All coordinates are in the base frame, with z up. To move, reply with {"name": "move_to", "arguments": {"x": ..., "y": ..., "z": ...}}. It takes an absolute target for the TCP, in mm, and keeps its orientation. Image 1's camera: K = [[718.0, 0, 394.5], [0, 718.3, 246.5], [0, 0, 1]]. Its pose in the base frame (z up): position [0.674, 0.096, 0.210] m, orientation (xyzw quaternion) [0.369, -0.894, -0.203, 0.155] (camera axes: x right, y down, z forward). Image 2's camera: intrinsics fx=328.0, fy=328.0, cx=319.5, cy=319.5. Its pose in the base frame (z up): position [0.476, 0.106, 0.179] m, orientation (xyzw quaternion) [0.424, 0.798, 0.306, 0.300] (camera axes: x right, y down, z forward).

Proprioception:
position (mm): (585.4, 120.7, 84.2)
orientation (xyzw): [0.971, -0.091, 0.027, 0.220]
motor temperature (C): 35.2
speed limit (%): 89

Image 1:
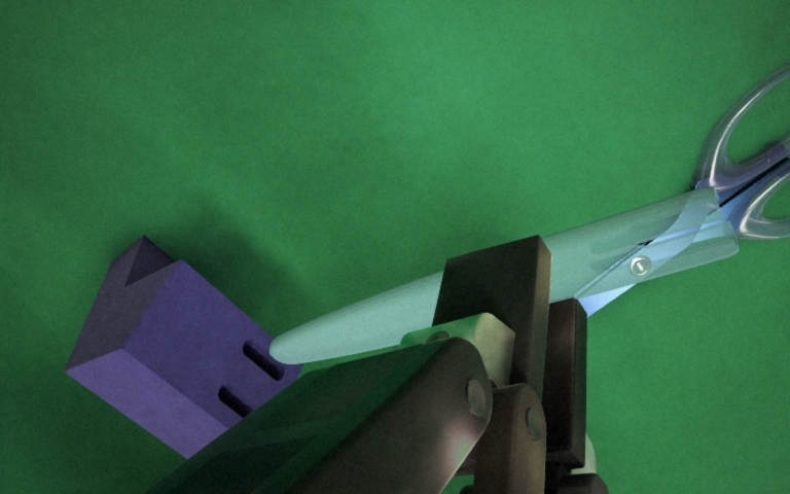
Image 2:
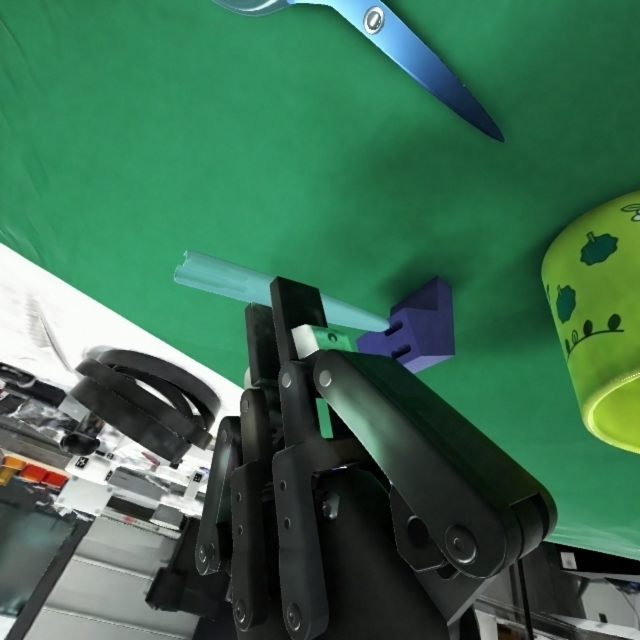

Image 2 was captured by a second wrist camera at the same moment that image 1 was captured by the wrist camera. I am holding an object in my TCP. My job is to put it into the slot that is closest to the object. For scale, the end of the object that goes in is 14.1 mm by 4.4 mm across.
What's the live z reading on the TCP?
84.2 mm
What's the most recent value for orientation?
[0.971, -0.091, 0.027, 0.220]
